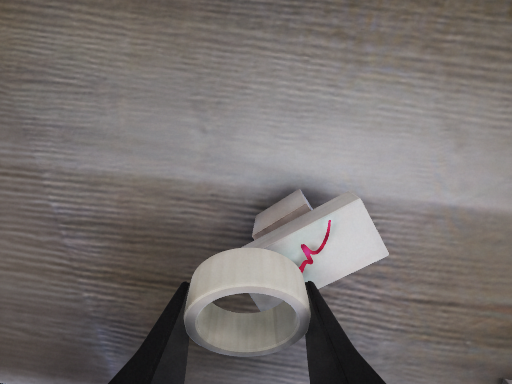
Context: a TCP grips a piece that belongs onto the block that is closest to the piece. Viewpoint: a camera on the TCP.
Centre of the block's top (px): [308, 260]
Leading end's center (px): [247, 287]
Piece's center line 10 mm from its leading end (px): [247, 312]
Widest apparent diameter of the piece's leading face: 113 px
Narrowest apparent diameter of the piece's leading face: 72 px
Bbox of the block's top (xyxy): [229, 196, 391, 316]
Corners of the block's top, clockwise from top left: [229, 265], [360, 196], [391, 255], [262, 316]
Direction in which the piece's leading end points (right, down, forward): [-0.03, -0.54, 0.84]
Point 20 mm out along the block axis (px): [316, 288]
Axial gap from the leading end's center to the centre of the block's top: 13.4 mm
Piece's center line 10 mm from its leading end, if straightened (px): [245, 304]
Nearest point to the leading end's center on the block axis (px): [313, 277]
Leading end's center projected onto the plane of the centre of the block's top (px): [250, 269]
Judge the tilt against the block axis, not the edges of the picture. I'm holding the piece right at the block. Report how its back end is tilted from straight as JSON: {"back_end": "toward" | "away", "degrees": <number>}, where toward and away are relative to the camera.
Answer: {"back_end": "away", "degrees": 20}
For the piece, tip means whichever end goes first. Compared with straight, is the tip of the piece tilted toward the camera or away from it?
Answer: The tip is tilted 20° toward the camera.
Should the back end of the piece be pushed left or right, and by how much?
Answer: Left, 3°
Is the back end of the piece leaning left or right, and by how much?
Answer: Right, 3°
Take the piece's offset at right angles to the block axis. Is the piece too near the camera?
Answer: No
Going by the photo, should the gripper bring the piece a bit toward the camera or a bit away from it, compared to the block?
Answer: A bit toward the camera, 2.8 mm.
